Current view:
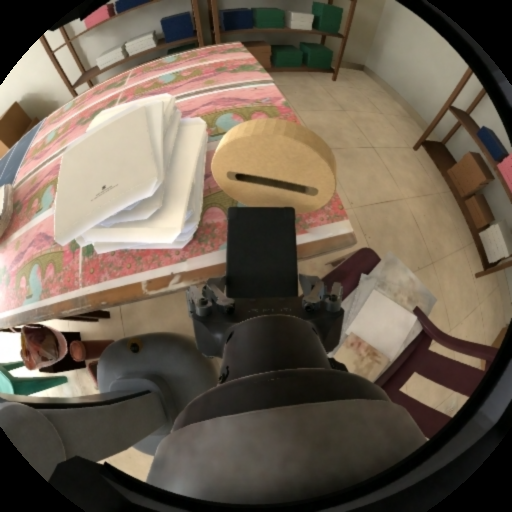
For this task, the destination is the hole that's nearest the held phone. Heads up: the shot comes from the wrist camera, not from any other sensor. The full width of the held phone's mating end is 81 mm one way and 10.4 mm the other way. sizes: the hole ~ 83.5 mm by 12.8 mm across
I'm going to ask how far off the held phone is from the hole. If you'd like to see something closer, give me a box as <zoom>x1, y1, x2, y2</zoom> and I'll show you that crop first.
<zoom>170, 120, 360, 310</zoom>
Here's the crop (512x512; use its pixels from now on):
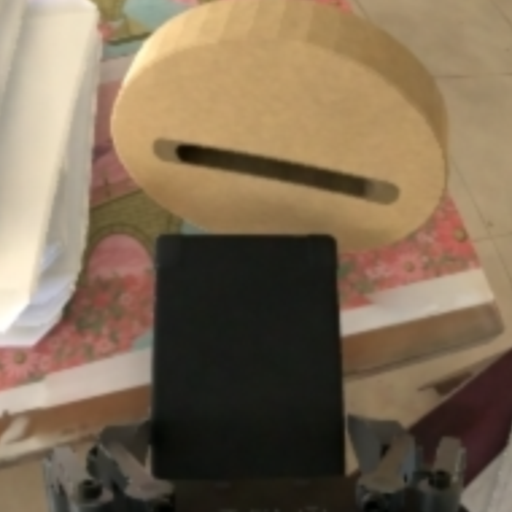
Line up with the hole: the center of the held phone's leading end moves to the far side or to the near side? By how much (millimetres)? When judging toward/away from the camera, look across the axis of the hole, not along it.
Near side, 32 mm
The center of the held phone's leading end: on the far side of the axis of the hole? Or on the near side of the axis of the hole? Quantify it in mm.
Far side, 32 mm
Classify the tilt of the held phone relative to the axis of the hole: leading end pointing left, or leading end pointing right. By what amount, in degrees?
Left, 13 degrees
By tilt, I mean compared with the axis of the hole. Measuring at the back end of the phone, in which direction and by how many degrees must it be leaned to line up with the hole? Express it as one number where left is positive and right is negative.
+13°
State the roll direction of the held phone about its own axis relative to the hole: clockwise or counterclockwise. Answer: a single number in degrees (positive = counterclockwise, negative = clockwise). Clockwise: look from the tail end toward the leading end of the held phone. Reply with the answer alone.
-1
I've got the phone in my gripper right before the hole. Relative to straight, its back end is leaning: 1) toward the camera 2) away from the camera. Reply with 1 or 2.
2
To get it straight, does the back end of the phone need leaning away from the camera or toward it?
Toward the camera
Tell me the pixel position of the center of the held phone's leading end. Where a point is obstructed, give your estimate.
[245, 234]
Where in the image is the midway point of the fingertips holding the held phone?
[247, 420]
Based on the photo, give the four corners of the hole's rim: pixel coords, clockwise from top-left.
[174, 142], [378, 182], [371, 199], [177, 161]
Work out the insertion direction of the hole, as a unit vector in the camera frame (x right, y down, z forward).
[0.22, -0.93, 0.28]
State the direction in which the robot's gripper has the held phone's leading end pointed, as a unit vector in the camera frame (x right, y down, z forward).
[-0.01, -0.98, 0.22]
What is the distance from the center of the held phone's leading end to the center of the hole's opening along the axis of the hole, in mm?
15 mm
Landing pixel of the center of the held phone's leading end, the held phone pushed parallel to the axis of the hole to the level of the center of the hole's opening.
[252, 206]
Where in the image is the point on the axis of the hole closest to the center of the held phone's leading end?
[267, 199]
